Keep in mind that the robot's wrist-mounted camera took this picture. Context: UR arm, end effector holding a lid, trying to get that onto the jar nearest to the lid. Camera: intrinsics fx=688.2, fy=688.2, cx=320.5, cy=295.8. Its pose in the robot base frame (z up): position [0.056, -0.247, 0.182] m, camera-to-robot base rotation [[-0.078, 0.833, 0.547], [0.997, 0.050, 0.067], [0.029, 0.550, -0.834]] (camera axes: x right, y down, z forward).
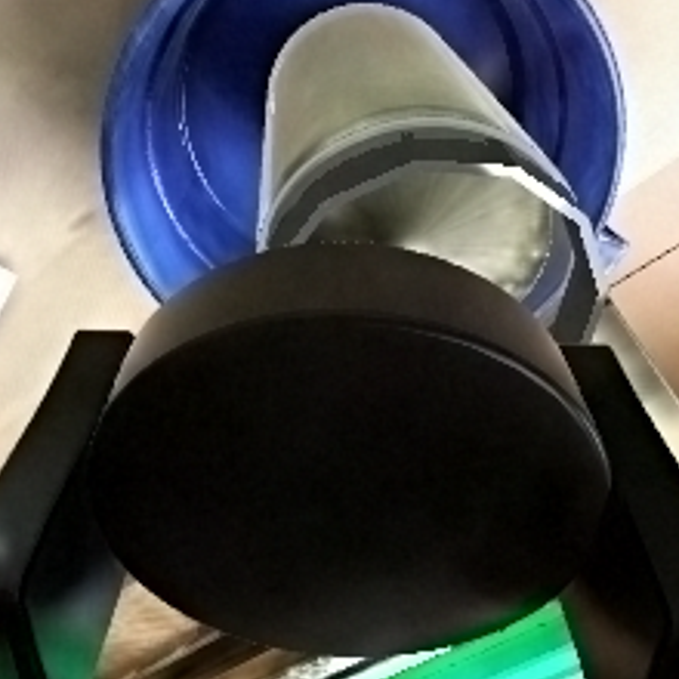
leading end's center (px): [344, 432]
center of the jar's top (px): [433, 319]
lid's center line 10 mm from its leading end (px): [345, 500]
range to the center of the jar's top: 9.4 cm
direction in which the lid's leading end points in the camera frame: [0.02, -0.55, 0.84]
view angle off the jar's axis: 36.9°
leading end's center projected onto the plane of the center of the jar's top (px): [337, 343]

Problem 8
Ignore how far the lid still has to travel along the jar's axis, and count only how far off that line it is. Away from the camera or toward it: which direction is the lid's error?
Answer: Away from the camera.

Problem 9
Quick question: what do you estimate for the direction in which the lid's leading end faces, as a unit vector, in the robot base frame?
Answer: [0.00, 0.05, -1.00]

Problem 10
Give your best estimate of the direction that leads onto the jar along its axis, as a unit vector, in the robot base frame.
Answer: [0.00, 0.00, -1.00]

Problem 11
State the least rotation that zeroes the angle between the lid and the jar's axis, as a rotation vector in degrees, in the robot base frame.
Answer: [-3, 0, 0]
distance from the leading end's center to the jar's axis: 13 mm
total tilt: 3.0°
